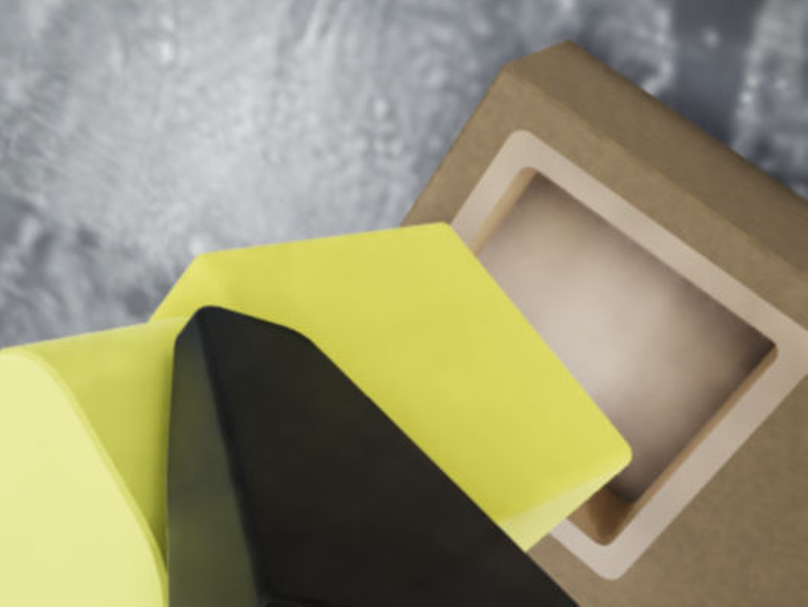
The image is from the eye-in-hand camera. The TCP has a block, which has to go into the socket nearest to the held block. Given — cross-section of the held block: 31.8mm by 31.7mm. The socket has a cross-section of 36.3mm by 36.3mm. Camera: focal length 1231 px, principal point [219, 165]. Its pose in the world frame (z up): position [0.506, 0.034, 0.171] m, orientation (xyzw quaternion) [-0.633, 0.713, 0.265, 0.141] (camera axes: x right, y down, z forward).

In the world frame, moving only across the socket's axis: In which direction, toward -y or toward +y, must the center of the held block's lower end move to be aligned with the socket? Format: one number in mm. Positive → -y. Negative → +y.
5

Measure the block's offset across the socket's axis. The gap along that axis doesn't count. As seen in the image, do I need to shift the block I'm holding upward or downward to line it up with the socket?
downward

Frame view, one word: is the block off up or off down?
up

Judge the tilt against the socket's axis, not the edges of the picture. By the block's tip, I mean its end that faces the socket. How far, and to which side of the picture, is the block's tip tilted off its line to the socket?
12° to the right

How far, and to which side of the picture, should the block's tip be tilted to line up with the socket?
12° to the left

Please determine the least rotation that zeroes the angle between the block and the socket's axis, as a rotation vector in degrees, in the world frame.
[11, -10, 0]

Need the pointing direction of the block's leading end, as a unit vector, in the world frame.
[-0.17, -0.18, -0.97]

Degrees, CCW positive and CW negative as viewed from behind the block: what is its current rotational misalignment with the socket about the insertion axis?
-7°

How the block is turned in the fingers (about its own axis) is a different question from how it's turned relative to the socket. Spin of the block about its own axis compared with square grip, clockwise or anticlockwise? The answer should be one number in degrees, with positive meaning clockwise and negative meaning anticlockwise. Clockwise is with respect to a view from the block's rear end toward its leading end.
1

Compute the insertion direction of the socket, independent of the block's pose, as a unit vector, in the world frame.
[0.00, 0.00, -1.00]

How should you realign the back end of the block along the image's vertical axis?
Tilt it down

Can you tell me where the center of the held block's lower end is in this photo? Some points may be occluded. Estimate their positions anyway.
[445, 419]

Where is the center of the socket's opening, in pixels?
[565, 359]

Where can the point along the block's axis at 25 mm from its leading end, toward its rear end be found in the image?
[297, 467]

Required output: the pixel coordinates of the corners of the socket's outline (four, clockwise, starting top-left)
[525, 161], [784, 349], [605, 550], [384, 366]

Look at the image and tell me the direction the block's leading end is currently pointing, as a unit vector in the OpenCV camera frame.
[0.70, -0.04, 0.72]

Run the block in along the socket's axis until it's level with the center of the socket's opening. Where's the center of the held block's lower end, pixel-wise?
[524, 343]

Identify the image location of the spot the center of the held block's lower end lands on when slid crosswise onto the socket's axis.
[491, 439]

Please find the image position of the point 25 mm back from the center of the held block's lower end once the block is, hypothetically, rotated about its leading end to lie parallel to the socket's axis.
[342, 517]

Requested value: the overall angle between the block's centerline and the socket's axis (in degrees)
14
